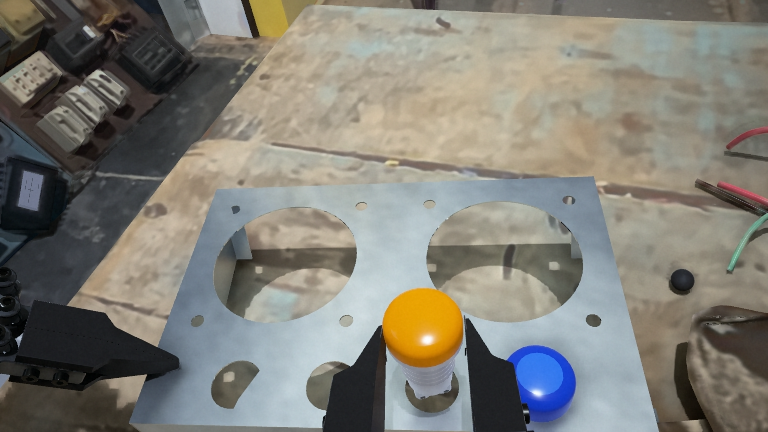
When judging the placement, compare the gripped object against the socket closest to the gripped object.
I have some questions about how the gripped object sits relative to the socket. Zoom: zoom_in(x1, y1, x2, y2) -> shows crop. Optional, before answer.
zoom_in(340, 272, 500, 432)
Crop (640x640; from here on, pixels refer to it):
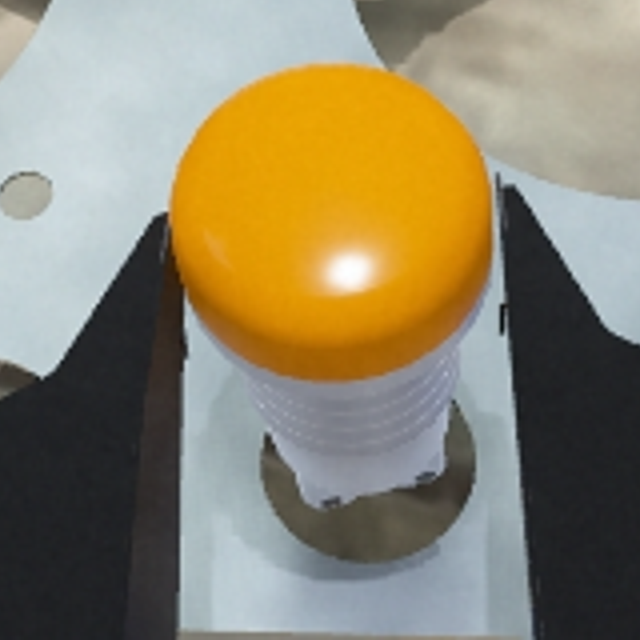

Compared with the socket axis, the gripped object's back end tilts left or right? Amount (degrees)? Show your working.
Lower end at [363, 448]
50 mm back along its center line: [325, 178]
If it were straight, that would be at [330, 173]
The difference has a component of 4.6 px left
At about 12.12 px/mm, that's 4.6 / 12.12 = 0.4 mm
Its back end leans asin(0.4 / 50) = 0° that way
Final answer: 0°

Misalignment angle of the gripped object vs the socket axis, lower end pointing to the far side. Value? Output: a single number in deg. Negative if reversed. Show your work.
If it were straight, the gripped object would be seen about 26° from end-on
It's seen about 26° from end-on
Its back end leans 26 - 26 = 0°
Final answer: 0

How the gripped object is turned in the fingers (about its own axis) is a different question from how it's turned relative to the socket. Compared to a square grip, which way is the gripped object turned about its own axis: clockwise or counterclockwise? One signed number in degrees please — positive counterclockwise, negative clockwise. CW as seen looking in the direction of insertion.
+13
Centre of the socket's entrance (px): [367, 458]
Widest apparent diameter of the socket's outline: 217 px
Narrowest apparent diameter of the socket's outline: 203 px
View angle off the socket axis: 26°
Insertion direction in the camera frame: [0.12, 0.67, 0.73]
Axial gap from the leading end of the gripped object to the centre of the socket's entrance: 2.6 mm
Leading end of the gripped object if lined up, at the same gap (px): [366, 446]
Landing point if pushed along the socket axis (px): [364, 460]
